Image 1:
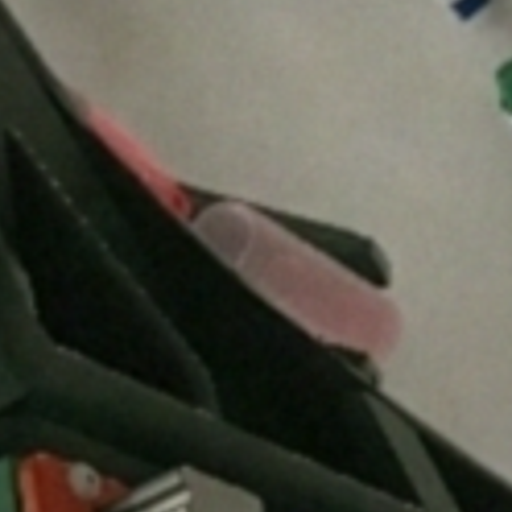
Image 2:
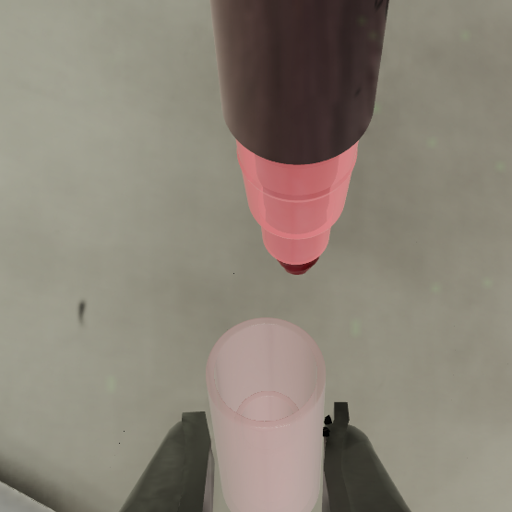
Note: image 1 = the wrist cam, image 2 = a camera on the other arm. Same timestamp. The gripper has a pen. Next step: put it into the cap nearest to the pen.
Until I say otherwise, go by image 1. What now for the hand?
Shift the pen 5.9 mm to the far side. Then push it straight in.
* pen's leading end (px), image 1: (184, 215)
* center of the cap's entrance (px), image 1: (219, 240)
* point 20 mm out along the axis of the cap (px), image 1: (132, 182)
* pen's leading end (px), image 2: (298, 267)
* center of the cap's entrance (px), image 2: (265, 371)
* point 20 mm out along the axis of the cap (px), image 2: (261, 285)
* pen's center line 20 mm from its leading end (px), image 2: (300, 150)
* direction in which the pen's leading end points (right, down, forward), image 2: [0.02, 0.47, 0.88]
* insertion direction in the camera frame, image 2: [0.02, 0.48, 0.88]
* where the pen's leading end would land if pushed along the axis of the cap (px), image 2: (297, 328)
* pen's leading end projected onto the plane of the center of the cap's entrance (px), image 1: (245, 254)
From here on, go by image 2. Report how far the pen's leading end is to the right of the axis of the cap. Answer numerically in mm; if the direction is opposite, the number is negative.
3.4
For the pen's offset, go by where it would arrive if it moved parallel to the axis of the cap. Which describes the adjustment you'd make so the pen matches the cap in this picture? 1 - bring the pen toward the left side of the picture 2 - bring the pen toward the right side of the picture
1
